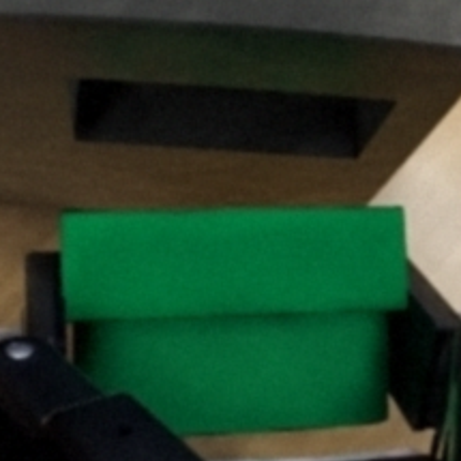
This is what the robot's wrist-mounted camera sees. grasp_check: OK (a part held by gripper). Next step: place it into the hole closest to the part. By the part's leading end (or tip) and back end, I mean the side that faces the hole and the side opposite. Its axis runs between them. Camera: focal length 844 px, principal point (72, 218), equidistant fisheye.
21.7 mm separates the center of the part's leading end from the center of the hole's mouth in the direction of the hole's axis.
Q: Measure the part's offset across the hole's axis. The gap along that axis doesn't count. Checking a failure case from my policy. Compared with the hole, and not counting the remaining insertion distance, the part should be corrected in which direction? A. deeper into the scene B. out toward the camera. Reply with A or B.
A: A

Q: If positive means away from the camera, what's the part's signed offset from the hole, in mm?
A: -2 mm

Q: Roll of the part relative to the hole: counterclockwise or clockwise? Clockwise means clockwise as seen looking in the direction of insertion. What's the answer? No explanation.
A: Clockwise

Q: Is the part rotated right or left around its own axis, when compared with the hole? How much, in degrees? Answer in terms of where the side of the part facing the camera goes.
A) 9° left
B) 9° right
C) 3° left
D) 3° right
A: D

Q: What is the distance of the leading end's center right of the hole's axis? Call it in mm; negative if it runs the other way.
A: 0

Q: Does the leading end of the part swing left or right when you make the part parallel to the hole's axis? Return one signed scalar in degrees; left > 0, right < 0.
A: -4

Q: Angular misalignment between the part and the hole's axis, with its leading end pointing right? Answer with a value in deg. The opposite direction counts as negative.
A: -4

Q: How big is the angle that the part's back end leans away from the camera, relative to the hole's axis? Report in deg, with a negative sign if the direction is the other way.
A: 10
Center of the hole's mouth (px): (226, 121)
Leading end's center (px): (224, 220)
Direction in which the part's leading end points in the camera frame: [-0.02, -0.99, 0.13]
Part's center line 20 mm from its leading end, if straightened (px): (220, 322)
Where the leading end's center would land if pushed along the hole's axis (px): (226, 117)
